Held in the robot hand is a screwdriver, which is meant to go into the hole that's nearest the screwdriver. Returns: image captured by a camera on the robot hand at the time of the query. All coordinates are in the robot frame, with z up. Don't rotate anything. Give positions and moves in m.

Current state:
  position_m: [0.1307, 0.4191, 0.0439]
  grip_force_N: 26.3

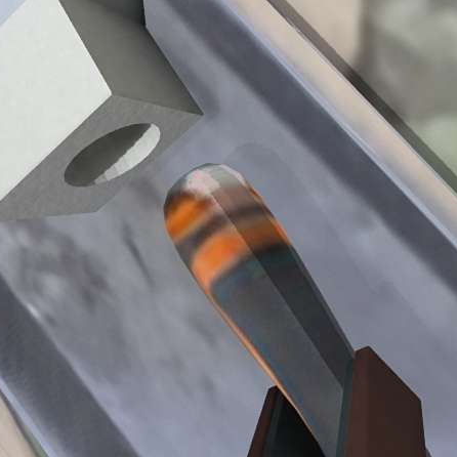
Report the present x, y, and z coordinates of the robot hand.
[0.1307, 0.4191, 0.0439]
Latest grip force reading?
26.3 N
